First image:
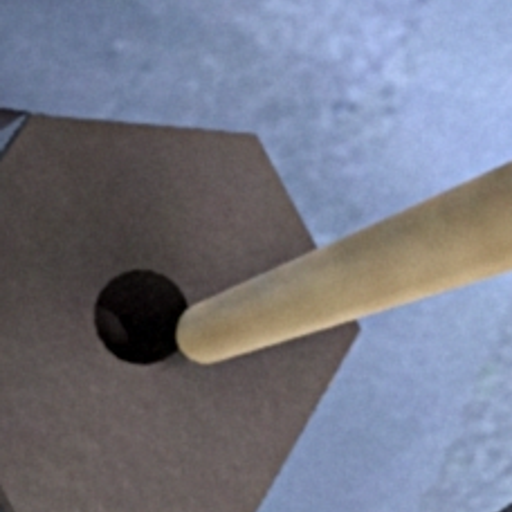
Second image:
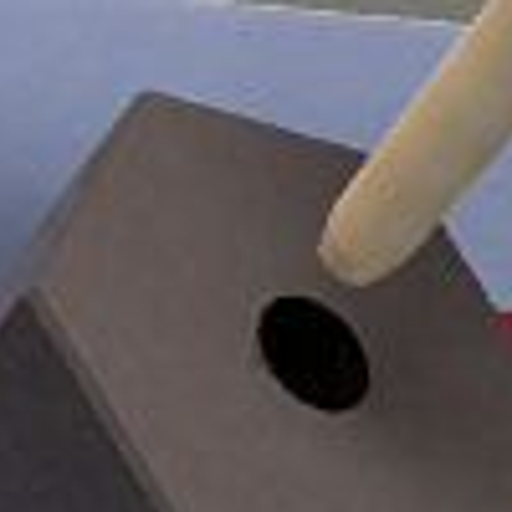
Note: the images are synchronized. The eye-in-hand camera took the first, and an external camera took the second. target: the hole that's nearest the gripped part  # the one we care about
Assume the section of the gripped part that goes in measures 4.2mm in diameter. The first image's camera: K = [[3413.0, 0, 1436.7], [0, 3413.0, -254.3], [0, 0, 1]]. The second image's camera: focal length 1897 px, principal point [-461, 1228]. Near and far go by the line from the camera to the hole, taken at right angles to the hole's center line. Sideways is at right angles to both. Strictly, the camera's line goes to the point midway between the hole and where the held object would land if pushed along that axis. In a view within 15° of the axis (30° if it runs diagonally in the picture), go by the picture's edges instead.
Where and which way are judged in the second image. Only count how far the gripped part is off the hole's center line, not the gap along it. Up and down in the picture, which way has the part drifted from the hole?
Up
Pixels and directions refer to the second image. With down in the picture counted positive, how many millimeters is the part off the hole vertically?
-2.0 mm
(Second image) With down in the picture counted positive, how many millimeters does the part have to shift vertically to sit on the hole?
2.0 mm
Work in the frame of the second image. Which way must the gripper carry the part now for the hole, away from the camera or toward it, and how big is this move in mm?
Away from the camera, 2.1 mm.
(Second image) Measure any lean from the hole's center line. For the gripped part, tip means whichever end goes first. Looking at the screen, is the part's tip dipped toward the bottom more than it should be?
Yes
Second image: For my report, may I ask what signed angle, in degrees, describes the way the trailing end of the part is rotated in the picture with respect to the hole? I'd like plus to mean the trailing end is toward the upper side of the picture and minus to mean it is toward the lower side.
+5°
